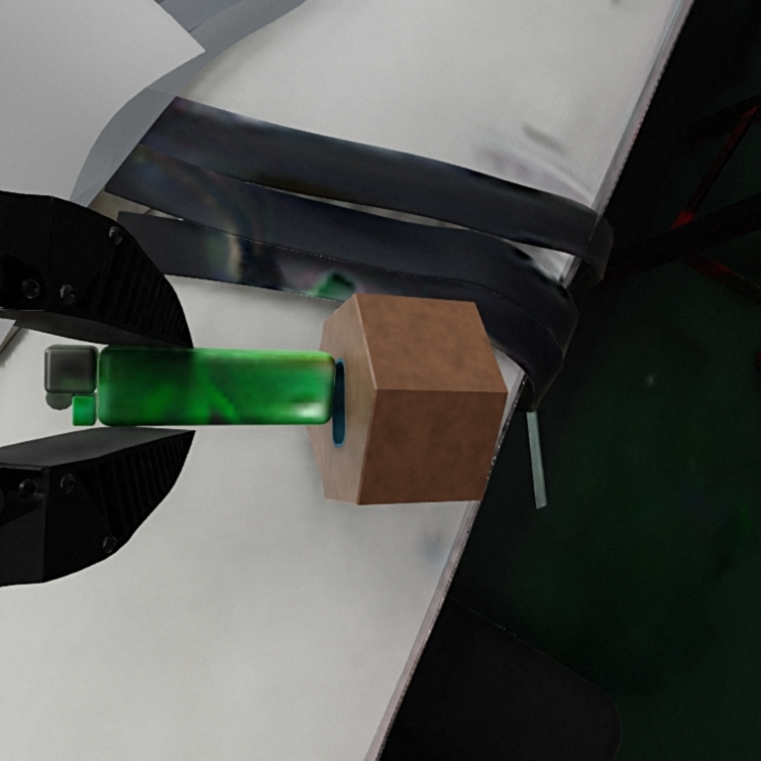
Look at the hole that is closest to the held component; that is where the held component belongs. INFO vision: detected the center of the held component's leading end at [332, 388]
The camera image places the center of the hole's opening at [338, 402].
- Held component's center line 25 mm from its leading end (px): [252, 386]
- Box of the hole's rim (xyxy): [332, 358, 345, 444]
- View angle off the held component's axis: 75°
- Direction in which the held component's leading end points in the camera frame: [0.94, 0.03, 0.33]
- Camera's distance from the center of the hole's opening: 20.0 cm
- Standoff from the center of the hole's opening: 1.9 mm
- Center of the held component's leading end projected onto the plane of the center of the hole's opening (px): [338, 388]

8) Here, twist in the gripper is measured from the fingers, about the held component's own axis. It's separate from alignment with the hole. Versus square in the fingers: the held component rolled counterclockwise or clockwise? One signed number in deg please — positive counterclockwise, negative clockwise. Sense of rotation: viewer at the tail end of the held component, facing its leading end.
-9

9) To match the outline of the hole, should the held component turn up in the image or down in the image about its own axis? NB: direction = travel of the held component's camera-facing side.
Up

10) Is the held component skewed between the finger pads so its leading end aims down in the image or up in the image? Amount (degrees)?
1° down

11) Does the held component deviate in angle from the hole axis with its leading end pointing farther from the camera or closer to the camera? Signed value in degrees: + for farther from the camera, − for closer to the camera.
0

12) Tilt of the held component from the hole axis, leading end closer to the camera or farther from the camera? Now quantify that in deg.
0°

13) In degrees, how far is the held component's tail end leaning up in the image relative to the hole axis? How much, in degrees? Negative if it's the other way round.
0

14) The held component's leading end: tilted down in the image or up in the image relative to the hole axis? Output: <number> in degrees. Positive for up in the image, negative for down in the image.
0
